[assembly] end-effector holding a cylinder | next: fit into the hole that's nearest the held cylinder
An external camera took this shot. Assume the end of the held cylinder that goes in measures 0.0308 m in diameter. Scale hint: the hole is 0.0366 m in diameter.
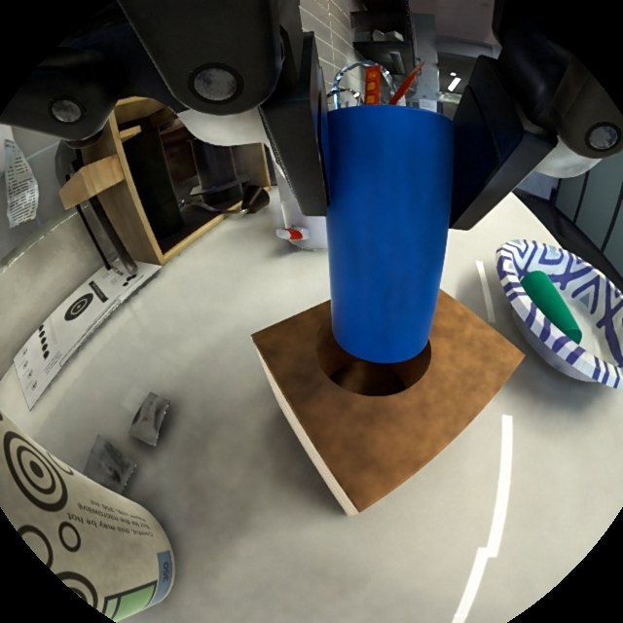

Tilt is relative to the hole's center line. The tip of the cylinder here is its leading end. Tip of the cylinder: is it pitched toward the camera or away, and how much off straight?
Toward, 9°
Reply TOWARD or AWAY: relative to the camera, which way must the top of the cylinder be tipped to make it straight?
TOWARD
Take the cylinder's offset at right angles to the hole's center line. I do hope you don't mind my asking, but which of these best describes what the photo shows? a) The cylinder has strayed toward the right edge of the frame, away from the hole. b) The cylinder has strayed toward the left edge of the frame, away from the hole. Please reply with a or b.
a
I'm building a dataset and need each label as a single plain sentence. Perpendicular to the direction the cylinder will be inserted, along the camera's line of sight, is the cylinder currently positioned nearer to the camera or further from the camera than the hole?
It is positioned further from the camera.
